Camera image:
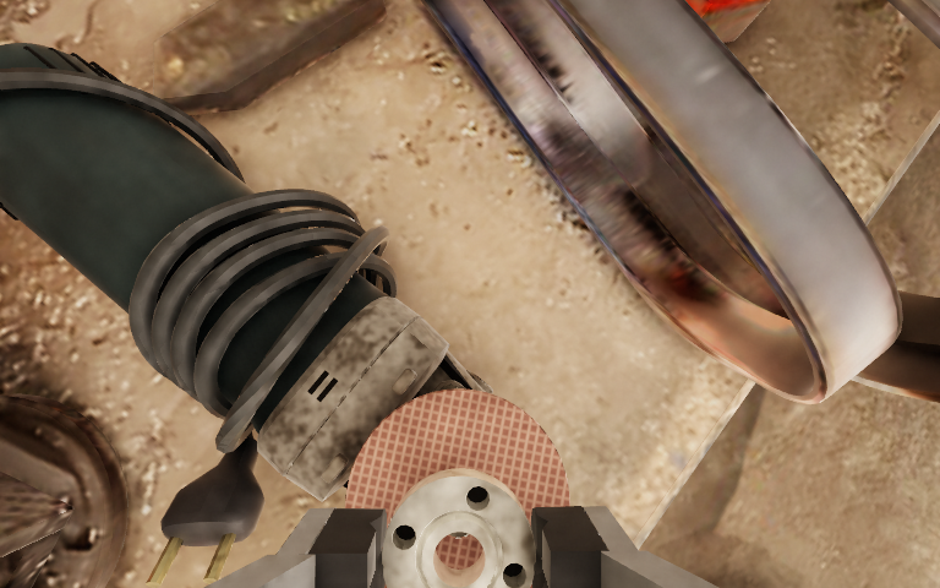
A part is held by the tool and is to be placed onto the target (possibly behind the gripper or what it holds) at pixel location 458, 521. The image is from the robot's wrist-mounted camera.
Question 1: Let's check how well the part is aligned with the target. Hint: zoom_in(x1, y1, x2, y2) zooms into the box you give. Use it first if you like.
zoom_in(350, 368, 570, 588)
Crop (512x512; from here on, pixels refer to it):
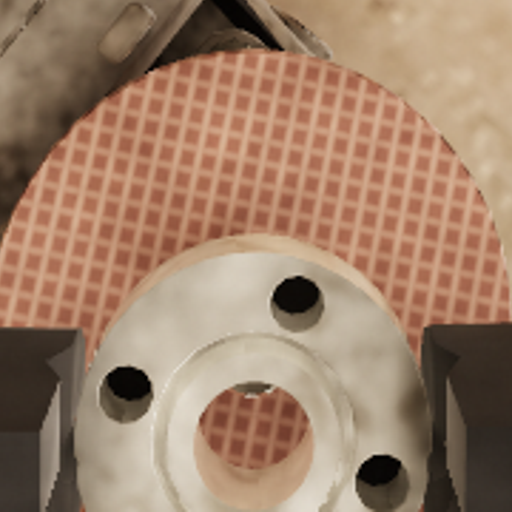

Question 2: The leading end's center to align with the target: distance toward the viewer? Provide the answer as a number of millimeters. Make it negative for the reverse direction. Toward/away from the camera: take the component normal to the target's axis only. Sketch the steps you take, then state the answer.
Leading end at (254, 409), target at (251, 357)
Gap along the axis ≈ 20.6 mm
Pushed straight on, it lands at (254, 319)
Its miss has a component of 38.4 px toward the viewer
Scale that way ≈ 9.64 px/mm
Offset = 38.4 / 9.64 = 4.0 mm
=> -4.0

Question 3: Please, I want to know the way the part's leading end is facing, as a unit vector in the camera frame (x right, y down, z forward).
[-0.02, 0.10, 0.99]

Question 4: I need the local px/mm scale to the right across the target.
9.1

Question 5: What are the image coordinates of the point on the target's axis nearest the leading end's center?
(250, 457)
